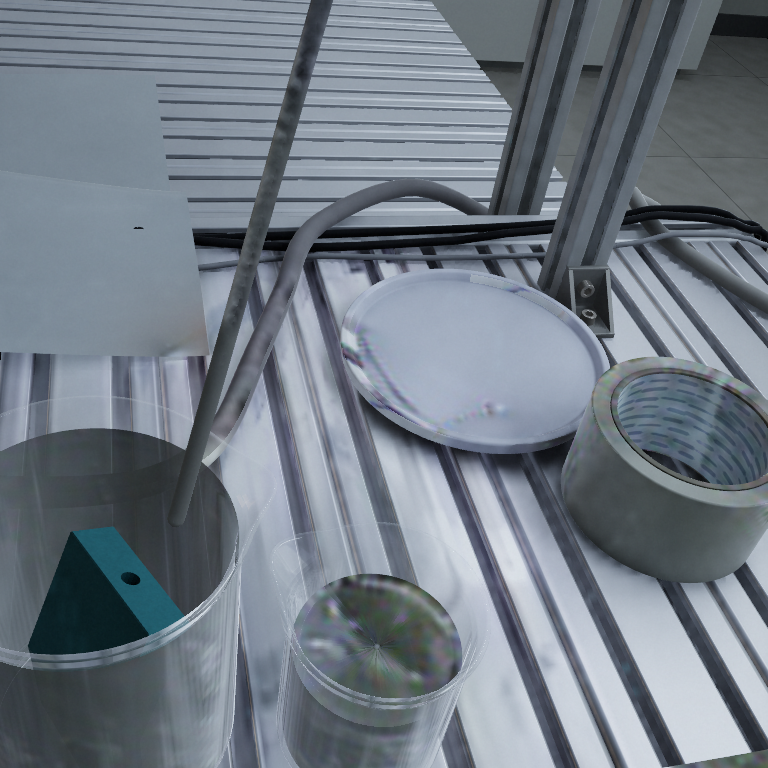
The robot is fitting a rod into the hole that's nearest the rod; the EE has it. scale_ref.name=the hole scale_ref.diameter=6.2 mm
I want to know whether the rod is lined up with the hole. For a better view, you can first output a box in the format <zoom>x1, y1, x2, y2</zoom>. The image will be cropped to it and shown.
<zoom>80, 380, 310, 610</zoom>
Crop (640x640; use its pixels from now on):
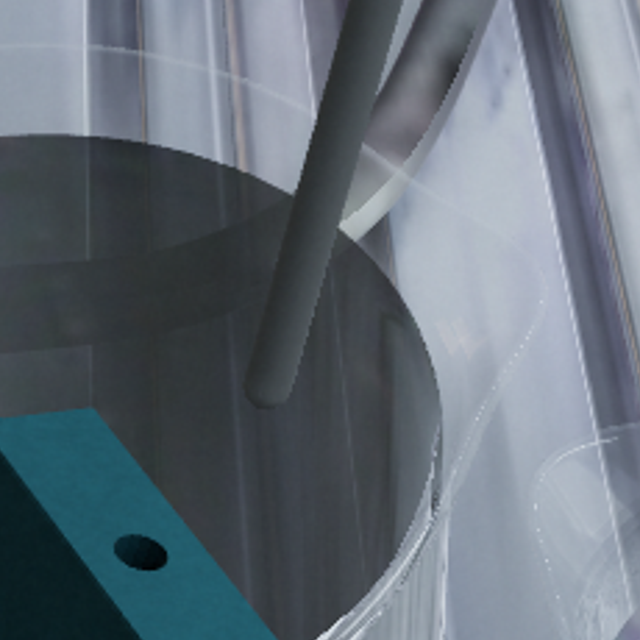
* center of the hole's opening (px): (140, 552)
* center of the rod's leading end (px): (262, 405)
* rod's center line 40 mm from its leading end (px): (352, 84)
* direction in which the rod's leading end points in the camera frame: [-0.31, 0.90, 0.32]

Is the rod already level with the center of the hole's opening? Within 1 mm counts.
no
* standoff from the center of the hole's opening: 23 mm

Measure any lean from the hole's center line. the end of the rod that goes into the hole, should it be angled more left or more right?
left

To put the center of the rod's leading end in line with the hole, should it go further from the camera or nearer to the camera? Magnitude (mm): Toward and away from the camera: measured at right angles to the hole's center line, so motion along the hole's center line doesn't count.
nearer, 1 mm
